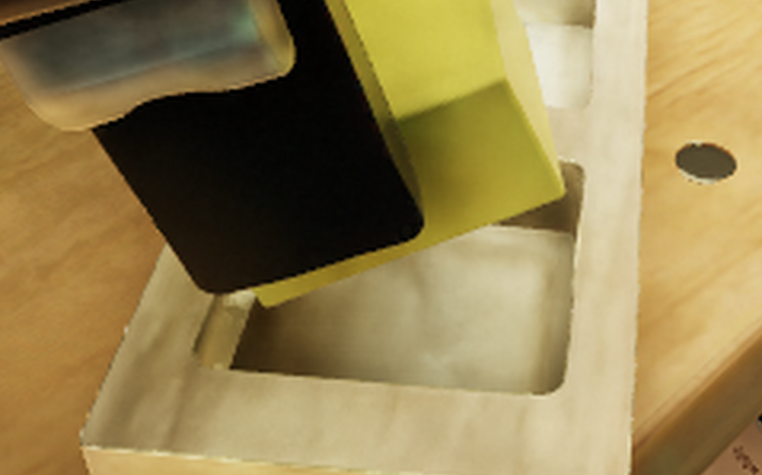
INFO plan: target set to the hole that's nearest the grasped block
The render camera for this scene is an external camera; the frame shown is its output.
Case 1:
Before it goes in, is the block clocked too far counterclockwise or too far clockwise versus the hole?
counterclockwise

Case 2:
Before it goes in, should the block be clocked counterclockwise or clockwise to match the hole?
clockwise

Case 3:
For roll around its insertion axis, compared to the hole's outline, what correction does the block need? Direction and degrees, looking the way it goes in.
Clockwise 13°

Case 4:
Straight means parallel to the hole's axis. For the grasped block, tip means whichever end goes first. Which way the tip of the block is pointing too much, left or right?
It points too much to the right.

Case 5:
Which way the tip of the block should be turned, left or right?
It should be turned to the left.

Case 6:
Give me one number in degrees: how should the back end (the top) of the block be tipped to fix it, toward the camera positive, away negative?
-2°

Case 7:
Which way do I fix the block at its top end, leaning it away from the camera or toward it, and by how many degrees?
Away from the camera, 2°

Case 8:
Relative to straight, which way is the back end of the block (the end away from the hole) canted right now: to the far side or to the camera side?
Camera side
